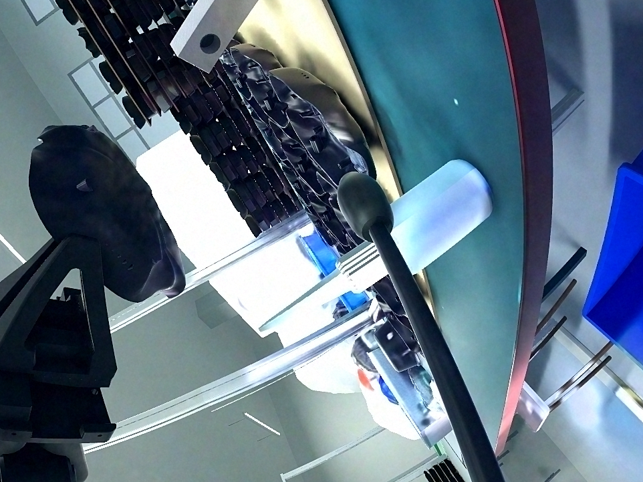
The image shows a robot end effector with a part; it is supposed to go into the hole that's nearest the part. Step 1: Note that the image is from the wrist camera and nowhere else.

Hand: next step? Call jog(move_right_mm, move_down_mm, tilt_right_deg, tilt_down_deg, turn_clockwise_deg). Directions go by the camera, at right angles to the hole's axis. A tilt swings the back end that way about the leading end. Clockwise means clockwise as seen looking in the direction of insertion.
jog(-2.2, 1.5, 19, 10, 0)
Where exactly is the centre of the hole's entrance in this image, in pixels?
(210, 43)
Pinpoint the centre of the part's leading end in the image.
(352, 183)
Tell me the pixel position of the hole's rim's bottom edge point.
(210, 53)
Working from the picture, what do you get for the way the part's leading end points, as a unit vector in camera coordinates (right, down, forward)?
[-0.03, -0.42, 0.91]
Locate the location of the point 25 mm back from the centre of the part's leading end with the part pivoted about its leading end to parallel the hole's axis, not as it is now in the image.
(396, 231)
